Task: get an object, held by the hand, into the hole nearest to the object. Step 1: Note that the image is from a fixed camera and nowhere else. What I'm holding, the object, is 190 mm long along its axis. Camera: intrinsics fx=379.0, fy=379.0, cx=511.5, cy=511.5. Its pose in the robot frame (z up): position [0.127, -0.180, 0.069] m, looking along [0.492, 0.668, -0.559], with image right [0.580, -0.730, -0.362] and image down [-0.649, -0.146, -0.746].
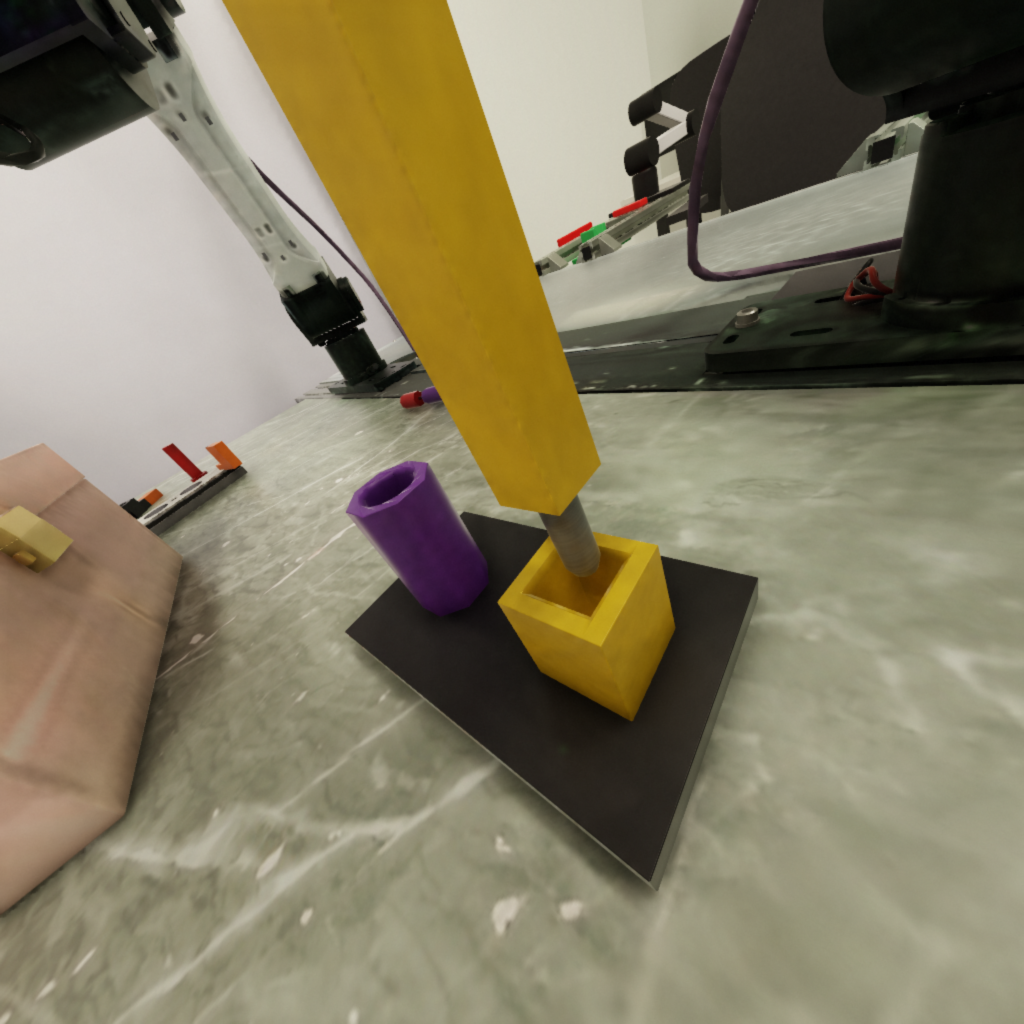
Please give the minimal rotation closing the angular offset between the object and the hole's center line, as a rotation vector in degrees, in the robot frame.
[2, 1, 0]
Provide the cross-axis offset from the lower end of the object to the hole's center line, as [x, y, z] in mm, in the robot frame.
[-1.5, 2.1, 0.0]
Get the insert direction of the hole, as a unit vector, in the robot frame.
[0.00, 0.00, -1.00]
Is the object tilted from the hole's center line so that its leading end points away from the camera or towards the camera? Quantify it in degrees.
Towards, 1°
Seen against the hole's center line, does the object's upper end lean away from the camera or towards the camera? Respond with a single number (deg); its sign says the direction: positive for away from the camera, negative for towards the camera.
+1
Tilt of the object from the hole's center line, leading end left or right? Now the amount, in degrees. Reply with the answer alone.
Right, 2°
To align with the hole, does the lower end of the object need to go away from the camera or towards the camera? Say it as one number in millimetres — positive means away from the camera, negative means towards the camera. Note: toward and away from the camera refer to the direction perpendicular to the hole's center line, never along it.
0
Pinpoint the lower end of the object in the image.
(585, 567)
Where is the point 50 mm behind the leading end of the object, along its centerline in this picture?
(481, 330)
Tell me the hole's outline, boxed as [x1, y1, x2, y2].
[523, 539, 628, 617]
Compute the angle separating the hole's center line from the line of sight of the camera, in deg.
44°
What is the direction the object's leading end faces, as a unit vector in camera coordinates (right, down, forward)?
[0.40, 0.74, 0.54]
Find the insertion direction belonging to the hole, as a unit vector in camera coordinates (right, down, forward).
[0.36, 0.75, 0.56]
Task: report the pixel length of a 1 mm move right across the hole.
4.7
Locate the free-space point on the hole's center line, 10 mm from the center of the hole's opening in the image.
(561, 541)
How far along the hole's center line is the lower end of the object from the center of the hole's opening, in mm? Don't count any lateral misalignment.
1 mm
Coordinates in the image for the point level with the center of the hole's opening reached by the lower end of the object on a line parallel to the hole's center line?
(587, 571)
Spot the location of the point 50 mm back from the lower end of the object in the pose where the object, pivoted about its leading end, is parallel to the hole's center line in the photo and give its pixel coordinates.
(493, 325)
